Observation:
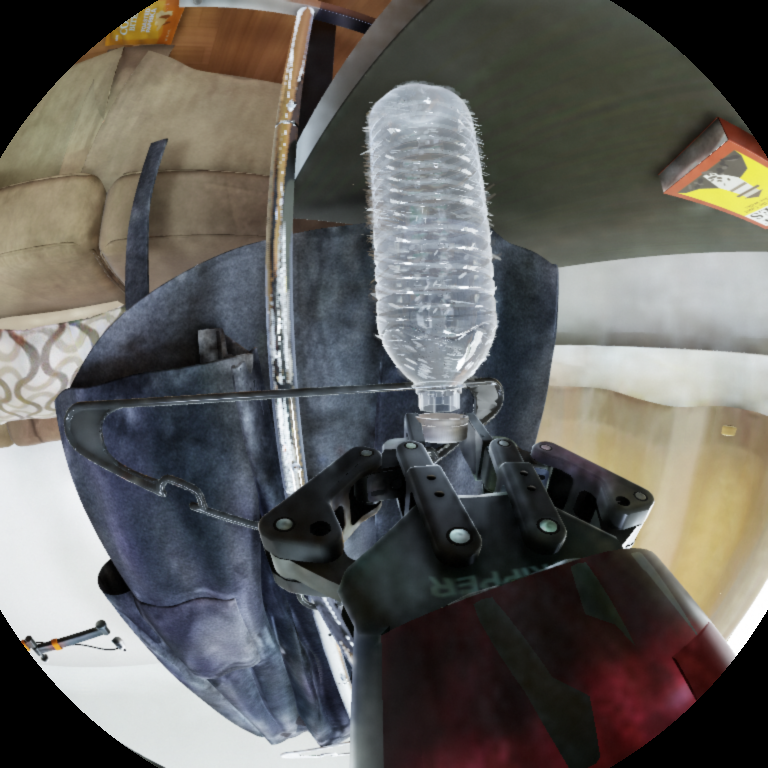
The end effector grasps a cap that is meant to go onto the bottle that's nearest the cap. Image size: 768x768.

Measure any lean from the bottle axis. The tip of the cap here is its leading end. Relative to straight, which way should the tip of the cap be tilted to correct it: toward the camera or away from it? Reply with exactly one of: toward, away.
toward

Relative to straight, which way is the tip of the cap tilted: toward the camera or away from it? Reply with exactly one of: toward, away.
away

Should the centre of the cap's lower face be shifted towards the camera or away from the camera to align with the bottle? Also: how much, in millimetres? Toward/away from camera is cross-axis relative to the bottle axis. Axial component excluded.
Unclear from this view: somewhere between 2 mm away and 14 mm away. A closer look or another angle would help.
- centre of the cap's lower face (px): (441, 416)
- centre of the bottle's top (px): (439, 407)
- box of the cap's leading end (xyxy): [415, 412, 468, 420]
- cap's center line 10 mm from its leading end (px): (441, 434)
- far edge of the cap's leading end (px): (441, 412)
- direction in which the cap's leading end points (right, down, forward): [0.00, -1.00, -0.03]
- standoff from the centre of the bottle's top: 3 mm
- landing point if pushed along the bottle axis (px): (441, 411)
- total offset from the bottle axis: 9 mm
